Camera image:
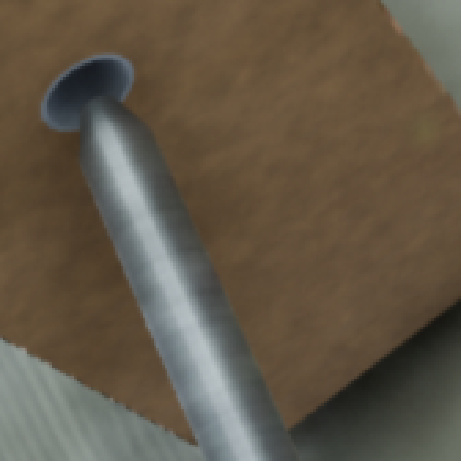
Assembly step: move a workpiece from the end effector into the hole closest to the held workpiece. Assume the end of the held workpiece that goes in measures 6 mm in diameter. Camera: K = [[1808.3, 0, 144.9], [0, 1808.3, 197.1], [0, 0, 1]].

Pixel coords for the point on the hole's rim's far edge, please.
(102, 115)
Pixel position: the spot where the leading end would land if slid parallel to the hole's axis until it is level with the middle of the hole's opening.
(90, 94)
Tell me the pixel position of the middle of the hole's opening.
(87, 93)
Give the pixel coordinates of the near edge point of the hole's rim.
(72, 70)
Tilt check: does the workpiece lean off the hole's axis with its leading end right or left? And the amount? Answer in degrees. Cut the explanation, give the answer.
Right, 9°
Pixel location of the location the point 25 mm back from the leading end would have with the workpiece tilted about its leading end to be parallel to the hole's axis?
(265, 356)
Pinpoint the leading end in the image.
(97, 104)
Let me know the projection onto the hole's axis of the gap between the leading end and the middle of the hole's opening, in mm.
1.2 mm
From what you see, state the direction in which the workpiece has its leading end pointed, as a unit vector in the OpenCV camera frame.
[-0.36, -0.82, 0.44]
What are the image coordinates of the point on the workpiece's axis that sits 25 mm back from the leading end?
(223, 393)
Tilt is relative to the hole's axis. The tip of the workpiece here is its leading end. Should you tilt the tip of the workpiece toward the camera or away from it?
away
